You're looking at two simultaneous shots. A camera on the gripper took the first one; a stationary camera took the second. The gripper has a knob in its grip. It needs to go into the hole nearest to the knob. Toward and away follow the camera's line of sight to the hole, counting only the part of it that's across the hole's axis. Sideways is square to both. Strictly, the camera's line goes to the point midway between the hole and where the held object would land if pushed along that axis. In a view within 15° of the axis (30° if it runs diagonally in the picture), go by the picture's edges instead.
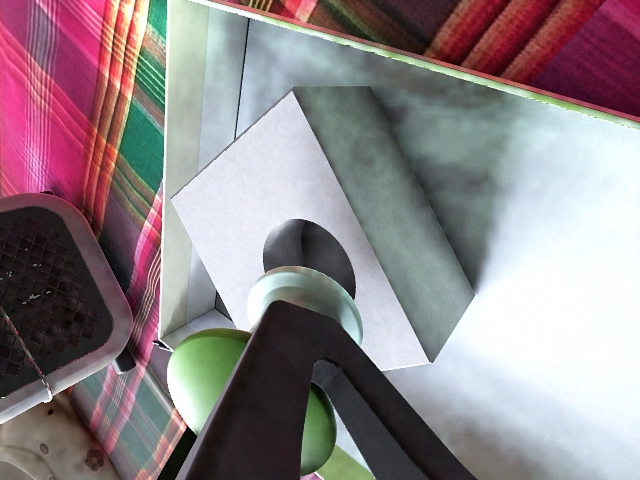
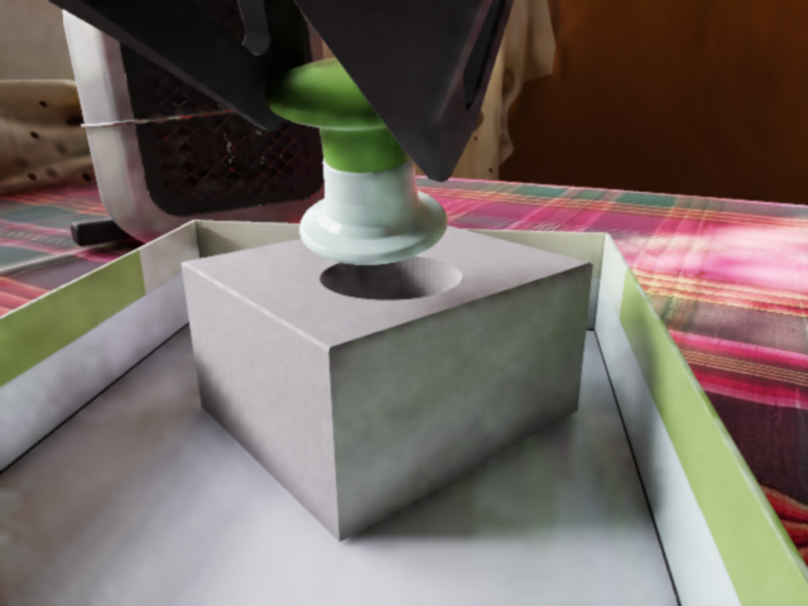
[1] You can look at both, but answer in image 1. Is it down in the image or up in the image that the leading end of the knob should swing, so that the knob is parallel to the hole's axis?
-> down

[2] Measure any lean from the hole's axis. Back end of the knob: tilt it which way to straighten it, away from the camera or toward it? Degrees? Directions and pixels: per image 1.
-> Away from the camera, 8°

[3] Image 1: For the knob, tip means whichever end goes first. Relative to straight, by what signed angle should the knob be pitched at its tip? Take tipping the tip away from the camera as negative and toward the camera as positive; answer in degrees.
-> +8°

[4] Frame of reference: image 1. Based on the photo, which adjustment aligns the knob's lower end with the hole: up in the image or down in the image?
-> up

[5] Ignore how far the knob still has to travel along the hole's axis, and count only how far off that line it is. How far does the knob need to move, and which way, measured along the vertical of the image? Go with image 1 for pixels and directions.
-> 9.7 mm toward the top

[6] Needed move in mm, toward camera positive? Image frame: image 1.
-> -4.2 mm
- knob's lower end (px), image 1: x=304, y=318
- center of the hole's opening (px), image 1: x=305, y=273
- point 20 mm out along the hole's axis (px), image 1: x=258, y=303
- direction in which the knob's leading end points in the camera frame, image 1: [0.34, -0.40, 0.85]
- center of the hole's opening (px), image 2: x=390, y=275
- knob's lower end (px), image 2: x=374, y=227
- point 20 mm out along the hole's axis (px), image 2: x=389, y=190
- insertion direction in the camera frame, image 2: [0.01, 0.93, 0.36]
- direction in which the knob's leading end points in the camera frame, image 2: [0.05, 0.81, 0.58]
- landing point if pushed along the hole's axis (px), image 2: x=375, y=289
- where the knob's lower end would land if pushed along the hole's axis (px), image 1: x=334, y=296

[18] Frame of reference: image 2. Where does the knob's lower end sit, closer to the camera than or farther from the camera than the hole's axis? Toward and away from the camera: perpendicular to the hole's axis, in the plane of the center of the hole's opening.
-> closer

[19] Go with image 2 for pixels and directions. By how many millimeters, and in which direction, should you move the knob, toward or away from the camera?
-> 10.0 mm away from the camera
